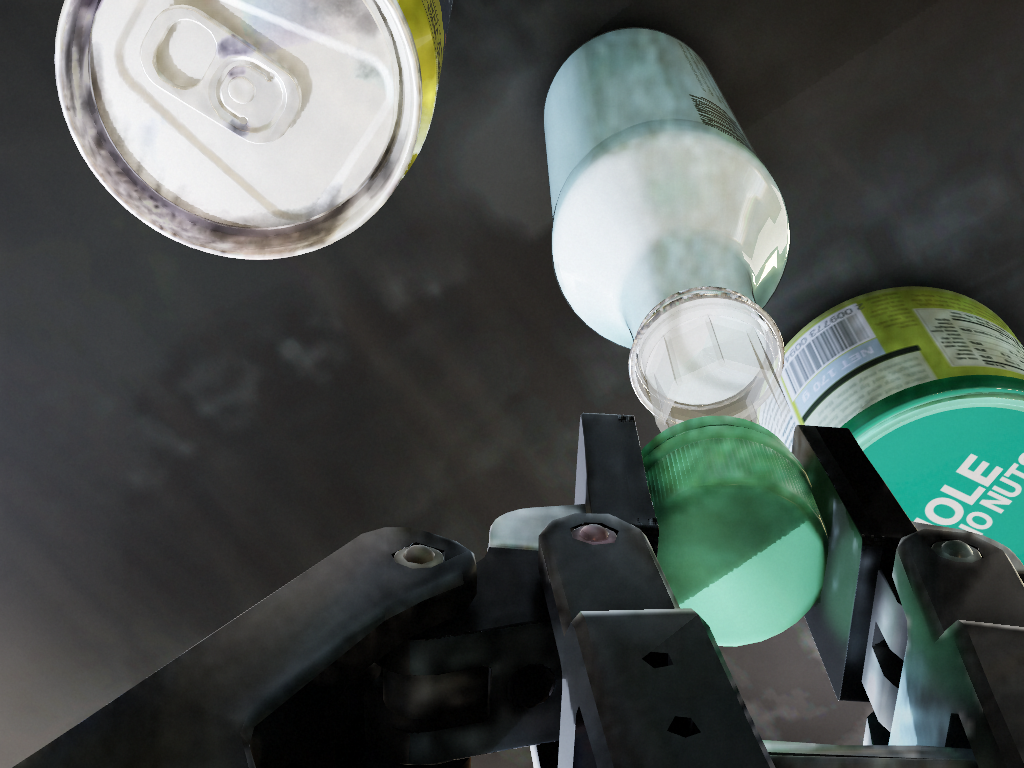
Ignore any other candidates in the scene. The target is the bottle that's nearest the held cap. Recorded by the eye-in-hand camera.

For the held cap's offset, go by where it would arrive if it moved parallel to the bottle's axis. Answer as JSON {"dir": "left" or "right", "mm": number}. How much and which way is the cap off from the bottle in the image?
{"dir": "left", "mm": 4.6}
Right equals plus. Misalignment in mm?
-4.6 mm
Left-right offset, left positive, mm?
4.6 mm
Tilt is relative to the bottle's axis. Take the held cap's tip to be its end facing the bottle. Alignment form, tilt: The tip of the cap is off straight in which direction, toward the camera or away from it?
The tip is off straight by 7° away from the camera.
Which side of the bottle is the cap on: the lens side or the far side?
the lens side
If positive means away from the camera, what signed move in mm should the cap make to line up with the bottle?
+2.3 mm
